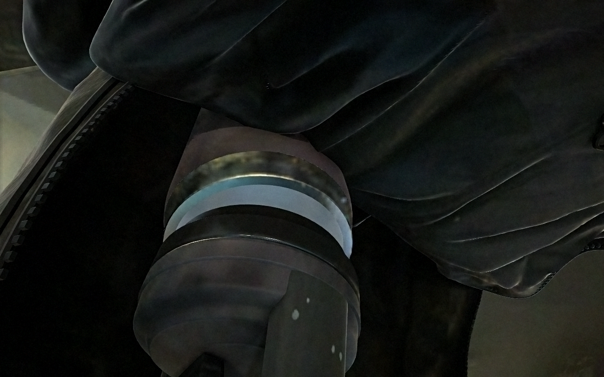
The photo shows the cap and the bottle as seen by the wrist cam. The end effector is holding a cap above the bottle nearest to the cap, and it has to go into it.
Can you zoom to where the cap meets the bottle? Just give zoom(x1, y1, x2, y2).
zoom(140, 107, 410, 377)
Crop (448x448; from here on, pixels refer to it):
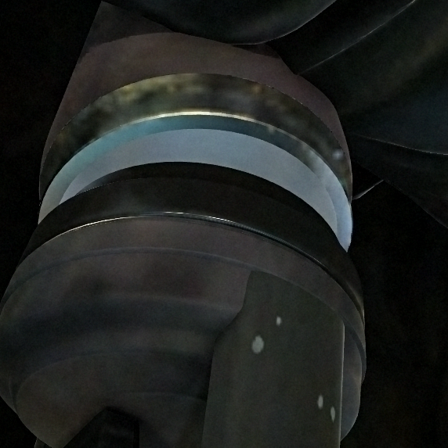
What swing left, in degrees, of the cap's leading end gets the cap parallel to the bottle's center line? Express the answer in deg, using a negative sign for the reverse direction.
8
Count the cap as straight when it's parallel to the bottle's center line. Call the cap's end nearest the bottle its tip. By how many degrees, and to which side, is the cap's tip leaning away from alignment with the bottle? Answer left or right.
8 degrees, right
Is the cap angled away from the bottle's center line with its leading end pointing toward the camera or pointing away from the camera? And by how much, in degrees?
Toward, 6°
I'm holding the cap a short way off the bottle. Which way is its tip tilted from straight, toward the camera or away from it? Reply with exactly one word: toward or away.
toward
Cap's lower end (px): [200, 266]
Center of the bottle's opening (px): [199, 242]
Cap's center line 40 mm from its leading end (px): [167, 438]
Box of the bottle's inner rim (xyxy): [54, 128, 336, 330]
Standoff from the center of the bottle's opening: 7.0 mm
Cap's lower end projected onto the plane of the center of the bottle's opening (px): [200, 245]
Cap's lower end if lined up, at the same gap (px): [198, 263]
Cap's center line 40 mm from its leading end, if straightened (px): [198, 428]
